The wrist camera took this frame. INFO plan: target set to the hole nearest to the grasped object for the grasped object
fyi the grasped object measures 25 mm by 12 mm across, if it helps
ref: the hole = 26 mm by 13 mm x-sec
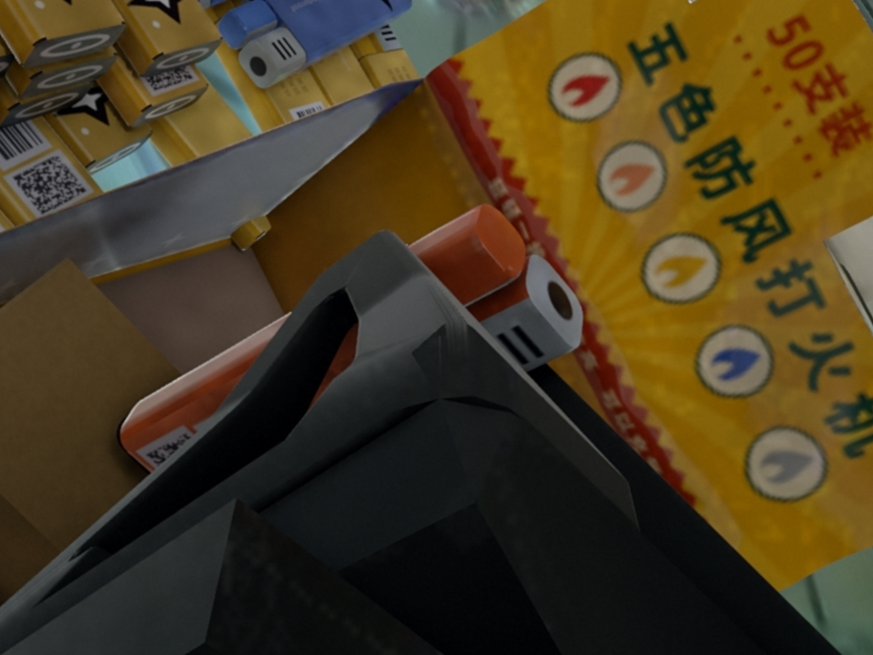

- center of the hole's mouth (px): (179, 459)
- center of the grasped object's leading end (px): (176, 459)
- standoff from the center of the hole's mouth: 4.4 mm
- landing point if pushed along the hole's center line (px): (165, 466)
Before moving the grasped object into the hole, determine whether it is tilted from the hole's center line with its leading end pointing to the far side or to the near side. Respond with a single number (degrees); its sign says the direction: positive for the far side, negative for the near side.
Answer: -12
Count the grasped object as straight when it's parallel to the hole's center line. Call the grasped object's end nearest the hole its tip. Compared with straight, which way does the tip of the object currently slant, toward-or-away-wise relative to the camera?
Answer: Toward the camera
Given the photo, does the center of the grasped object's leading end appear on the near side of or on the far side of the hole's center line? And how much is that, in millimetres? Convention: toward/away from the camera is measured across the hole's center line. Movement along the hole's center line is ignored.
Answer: near side, 3.2 mm
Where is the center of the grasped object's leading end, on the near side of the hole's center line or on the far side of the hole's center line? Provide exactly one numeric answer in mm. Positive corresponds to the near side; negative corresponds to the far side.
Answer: 3.2
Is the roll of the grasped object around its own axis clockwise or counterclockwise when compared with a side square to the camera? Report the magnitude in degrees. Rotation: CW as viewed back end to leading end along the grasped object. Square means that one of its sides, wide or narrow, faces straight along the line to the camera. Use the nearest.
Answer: counterclockwise, 28°
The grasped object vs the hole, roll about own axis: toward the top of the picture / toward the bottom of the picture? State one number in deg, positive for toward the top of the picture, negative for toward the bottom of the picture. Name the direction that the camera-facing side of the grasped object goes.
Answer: -8
